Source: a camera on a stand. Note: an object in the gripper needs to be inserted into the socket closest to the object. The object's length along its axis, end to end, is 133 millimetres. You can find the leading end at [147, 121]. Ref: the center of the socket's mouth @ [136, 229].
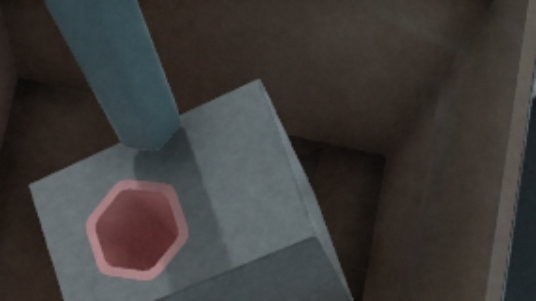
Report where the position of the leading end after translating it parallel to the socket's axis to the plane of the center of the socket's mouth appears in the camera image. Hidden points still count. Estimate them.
[153, 127]
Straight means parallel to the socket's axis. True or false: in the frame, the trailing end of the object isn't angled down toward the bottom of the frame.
True
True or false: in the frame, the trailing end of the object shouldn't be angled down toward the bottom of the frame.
False
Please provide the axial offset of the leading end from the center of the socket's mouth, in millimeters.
2
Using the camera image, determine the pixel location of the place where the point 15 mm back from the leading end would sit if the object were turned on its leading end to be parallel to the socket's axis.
[102, 68]
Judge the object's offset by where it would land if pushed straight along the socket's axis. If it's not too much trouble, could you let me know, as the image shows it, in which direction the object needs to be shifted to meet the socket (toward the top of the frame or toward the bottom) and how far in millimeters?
Toward the bottom of the frame, 13 mm
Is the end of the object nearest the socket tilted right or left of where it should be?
left
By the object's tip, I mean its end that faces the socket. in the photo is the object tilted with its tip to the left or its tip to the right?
left
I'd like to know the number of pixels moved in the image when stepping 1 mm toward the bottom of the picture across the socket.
7.7
